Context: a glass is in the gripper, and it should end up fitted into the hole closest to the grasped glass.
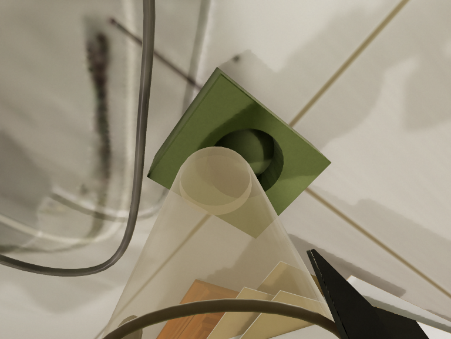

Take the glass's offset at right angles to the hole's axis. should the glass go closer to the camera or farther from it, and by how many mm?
farther from the camera, 4.3 mm
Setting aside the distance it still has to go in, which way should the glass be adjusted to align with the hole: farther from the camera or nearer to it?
Farther
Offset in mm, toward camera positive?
4.3 mm
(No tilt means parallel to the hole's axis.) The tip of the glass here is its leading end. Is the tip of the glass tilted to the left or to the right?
The tip is tilted to the right.
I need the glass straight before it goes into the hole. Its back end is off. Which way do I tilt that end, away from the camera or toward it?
Toward the camera.
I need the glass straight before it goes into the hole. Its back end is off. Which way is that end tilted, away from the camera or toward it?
Away from the camera.
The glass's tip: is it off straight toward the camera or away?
Toward, by 4°.
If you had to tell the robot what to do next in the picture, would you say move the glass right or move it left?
I'd say move it right.
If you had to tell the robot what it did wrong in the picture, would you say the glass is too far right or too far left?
I'd say it's too far left.
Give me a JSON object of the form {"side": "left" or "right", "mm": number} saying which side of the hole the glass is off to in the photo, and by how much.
{"side": "left", "mm": 18.7}
